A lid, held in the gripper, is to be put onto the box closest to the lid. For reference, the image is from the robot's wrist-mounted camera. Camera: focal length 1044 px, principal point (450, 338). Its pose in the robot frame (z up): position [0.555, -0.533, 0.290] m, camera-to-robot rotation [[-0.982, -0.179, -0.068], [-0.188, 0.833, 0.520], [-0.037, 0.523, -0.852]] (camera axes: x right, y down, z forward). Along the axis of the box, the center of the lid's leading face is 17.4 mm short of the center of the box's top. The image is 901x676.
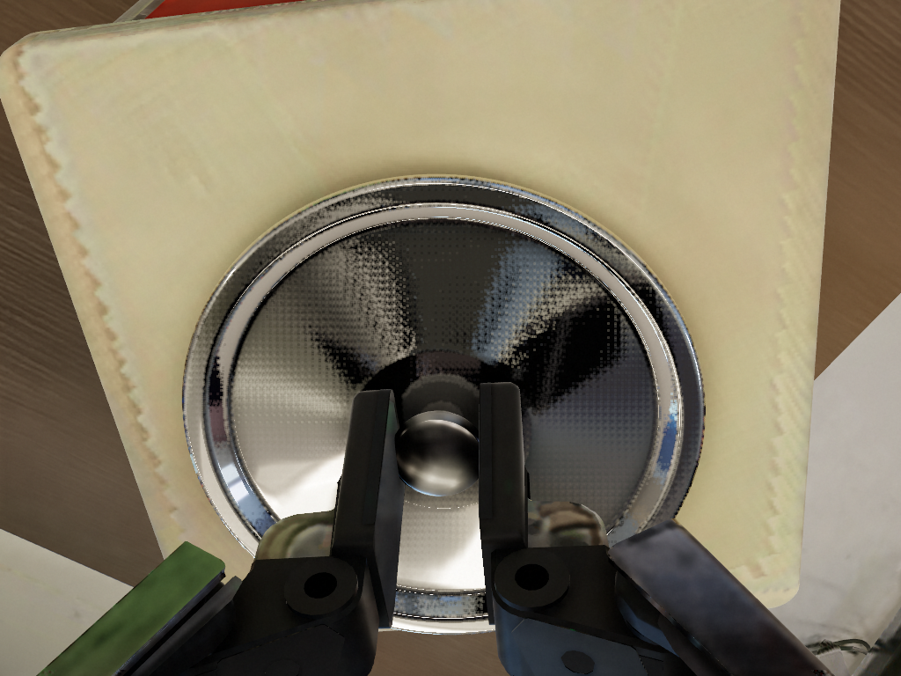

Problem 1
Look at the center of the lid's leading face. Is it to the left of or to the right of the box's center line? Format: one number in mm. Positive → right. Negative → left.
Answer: -1
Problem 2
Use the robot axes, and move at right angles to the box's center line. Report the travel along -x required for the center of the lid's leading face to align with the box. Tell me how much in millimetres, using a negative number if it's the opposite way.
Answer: 1
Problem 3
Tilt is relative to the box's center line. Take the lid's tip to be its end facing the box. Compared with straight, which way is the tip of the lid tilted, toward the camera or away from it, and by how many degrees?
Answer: Away from the camera, 6.4°
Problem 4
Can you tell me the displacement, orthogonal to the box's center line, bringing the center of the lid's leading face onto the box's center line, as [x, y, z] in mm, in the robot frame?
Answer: [-0.8, -0.4, 0.0]
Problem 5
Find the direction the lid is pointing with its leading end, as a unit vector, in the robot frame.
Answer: [-0.03, 0.11, -0.99]
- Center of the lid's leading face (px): (442, 421)
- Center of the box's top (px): (449, 370)
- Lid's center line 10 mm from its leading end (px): (439, 448)
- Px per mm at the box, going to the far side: 4.0
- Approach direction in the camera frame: [0.04, -0.52, 0.85]
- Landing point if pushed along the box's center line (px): (445, 371)
